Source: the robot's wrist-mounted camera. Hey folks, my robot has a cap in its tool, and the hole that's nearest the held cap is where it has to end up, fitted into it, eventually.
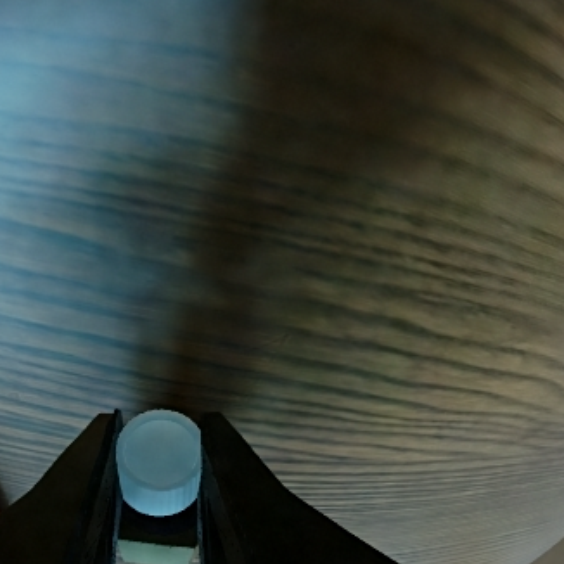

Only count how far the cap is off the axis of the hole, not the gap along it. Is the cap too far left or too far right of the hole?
left
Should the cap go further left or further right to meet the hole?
right
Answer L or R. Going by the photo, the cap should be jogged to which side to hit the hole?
R
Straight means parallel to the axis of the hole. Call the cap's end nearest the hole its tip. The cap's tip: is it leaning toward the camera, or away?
away
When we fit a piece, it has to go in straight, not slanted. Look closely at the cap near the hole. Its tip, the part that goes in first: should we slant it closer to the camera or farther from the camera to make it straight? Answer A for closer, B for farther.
A
